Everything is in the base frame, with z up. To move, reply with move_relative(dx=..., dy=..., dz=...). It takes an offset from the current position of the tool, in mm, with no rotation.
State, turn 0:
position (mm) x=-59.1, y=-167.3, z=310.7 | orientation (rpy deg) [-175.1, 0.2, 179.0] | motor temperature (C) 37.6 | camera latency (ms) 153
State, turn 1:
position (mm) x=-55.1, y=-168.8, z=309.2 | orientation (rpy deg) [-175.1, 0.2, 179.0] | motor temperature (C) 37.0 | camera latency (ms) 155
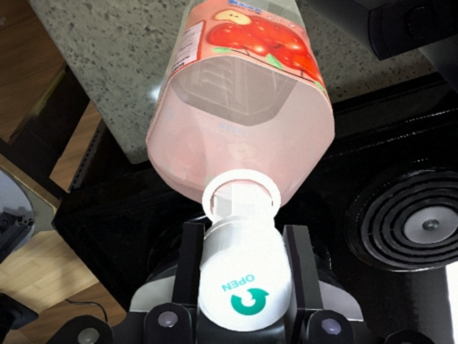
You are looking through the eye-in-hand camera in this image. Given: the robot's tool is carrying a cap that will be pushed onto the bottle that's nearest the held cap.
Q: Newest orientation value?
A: [-175.1, 0.2, 179.0]
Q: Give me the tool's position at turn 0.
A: x=-59.1, y=-167.3, z=310.7
